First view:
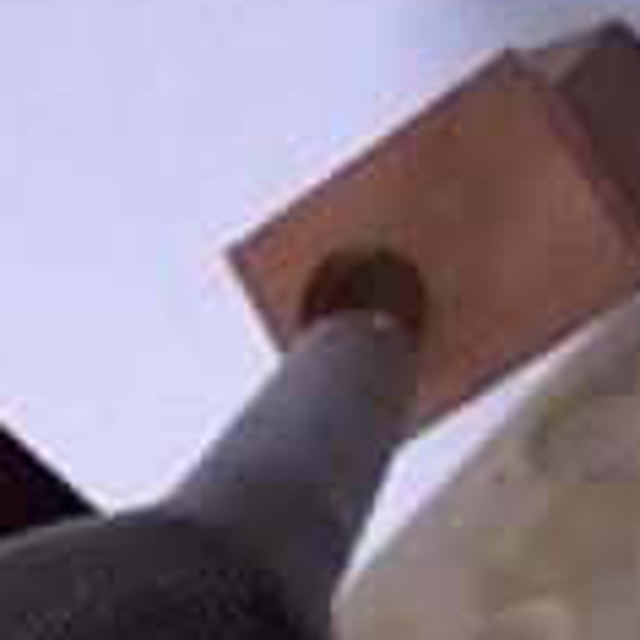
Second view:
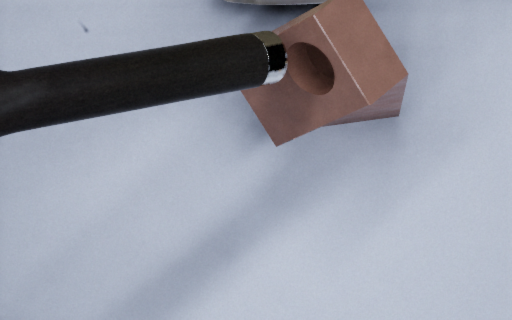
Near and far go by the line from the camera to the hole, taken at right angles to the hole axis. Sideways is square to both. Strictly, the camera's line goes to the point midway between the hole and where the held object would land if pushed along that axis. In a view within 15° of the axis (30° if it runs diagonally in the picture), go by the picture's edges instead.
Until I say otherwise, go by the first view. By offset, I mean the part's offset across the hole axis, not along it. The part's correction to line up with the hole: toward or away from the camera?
Away
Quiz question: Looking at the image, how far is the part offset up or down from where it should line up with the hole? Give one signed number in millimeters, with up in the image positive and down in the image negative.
-9.2 mm
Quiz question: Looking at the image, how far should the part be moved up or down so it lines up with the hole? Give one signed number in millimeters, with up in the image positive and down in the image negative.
+9.2 mm
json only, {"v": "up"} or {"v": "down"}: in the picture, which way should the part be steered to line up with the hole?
{"v": "up"}
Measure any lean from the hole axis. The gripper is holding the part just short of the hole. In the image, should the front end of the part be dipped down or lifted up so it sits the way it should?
down
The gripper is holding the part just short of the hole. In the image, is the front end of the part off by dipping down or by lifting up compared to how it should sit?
up
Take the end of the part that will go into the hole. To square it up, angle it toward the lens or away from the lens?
Toward the lens
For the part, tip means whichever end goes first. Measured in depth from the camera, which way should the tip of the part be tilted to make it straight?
Toward the camera
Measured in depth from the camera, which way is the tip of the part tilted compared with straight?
Away from the camera
